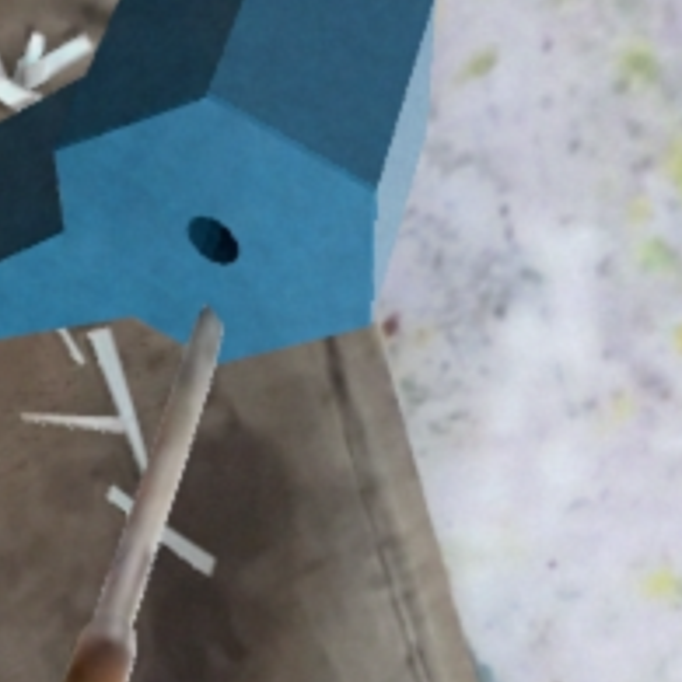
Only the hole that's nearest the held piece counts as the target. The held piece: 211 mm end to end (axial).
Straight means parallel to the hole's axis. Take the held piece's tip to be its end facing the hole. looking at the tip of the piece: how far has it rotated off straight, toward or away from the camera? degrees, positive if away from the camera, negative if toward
+9.3°

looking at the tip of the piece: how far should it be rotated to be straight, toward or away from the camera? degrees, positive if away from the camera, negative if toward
-9.3°

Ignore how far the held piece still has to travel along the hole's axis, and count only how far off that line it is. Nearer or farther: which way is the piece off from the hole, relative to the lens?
Nearer

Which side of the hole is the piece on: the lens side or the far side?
the lens side

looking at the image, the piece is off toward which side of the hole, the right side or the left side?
the right side

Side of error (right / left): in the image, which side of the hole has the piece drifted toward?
Right

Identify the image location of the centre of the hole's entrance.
[213, 240]

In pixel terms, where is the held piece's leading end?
[214, 316]

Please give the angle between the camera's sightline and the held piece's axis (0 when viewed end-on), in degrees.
38.9 degrees

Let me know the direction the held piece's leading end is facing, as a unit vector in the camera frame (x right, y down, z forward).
[0.27, -0.68, 0.68]

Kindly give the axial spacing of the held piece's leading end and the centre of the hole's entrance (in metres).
0.0140 m

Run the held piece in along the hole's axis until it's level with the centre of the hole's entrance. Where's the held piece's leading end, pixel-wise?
[245, 227]

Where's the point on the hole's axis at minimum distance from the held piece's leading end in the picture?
[181, 328]

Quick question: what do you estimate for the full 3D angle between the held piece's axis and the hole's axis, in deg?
9.3 degrees
